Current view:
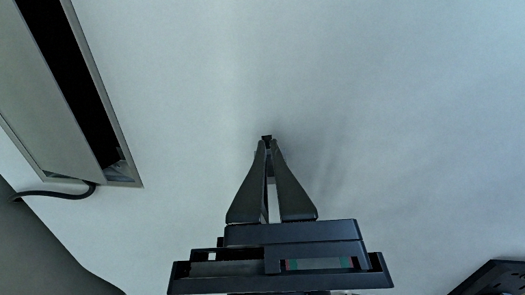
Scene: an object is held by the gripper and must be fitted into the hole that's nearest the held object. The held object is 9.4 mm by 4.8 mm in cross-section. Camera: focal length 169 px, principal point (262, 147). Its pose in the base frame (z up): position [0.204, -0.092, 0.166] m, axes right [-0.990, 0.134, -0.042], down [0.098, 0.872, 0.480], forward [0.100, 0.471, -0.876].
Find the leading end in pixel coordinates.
(269, 150)
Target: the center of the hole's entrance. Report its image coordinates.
(265, 157)
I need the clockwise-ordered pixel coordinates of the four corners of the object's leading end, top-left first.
(264, 149), (273, 148), (274, 152), (264, 153)
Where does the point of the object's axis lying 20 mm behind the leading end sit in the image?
(266, 138)
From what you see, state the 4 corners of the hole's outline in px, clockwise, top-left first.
(259, 155), (270, 154), (270, 160), (259, 161)
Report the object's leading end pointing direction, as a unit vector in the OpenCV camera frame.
[0.13, 0.56, 0.82]
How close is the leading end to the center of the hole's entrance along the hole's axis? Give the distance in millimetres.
5.7 mm
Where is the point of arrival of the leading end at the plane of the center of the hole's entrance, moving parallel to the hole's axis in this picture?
(269, 153)
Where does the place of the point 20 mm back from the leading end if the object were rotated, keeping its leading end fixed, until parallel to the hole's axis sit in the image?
(266, 138)
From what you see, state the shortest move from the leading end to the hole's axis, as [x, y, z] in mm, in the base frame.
[5.0, 1.8, 3.5]
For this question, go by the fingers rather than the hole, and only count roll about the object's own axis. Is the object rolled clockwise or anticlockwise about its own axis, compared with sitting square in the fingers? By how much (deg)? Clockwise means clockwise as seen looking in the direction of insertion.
Can't tell exactly from this view: probably between 5° clockwise and 23° anticlockwise. I'd look again from closer, or from another side.
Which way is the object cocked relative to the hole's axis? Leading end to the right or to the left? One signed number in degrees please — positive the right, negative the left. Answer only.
0
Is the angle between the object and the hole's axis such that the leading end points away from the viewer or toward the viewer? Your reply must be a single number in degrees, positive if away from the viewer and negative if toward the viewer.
0
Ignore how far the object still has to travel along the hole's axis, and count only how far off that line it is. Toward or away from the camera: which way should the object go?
Toward the camera
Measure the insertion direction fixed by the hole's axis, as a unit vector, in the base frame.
[0.00, 0.89, -0.46]
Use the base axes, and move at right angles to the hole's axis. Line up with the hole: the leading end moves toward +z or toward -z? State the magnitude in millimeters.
+z, 3.5 mm
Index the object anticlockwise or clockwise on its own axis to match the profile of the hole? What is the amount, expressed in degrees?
Can't tell exactly from this view: somewhere between 18° clockwise and 10° anticlockwise. A closer look or another angle would help.
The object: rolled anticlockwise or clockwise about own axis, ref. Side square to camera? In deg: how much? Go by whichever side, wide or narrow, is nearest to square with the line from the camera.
Unclear from this view: probably between 19° clockwise and 10° anticlockwise. I'd look again from closer, or from another side.
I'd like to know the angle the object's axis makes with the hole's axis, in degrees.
1°
